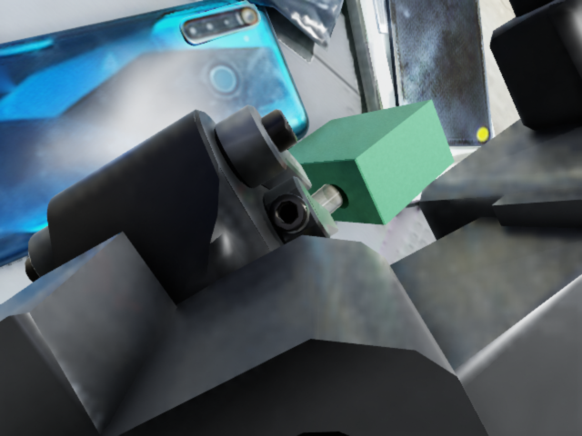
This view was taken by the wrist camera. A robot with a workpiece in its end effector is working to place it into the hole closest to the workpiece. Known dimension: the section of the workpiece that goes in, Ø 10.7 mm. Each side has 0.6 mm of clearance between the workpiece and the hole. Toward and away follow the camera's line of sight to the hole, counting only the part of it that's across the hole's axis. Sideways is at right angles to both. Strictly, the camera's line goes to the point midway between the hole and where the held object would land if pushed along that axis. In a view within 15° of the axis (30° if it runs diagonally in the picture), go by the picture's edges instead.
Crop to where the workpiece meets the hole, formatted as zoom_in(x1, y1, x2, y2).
zoom_in(300, 160, 400, 260)
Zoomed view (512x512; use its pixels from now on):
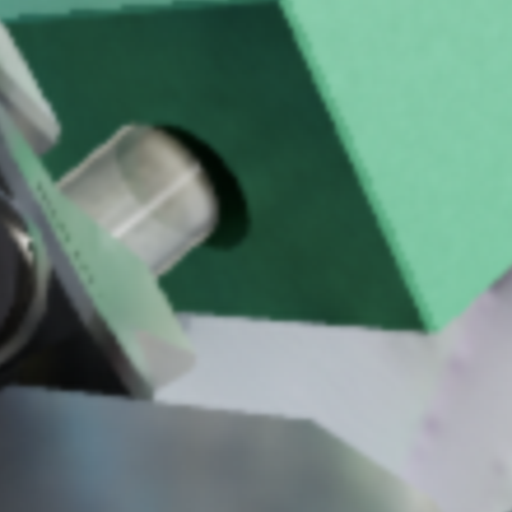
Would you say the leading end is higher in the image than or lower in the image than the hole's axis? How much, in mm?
higher, 1.8 mm
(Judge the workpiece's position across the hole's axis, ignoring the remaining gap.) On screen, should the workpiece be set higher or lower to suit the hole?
lower
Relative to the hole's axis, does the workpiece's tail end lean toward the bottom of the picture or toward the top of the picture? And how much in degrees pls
down, 1 deg
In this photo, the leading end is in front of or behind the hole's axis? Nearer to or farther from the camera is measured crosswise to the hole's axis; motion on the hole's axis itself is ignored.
in front
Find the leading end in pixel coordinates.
(165, 180)
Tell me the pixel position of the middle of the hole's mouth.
(192, 187)
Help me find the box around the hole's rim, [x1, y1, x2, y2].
[137, 124, 249, 249]
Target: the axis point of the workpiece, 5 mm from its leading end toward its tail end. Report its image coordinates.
(124, 215)
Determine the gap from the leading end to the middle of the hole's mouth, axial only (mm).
2.9 mm
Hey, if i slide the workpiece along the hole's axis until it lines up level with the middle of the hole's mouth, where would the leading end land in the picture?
(189, 161)
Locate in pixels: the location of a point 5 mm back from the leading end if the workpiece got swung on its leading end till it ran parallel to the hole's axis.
(123, 214)
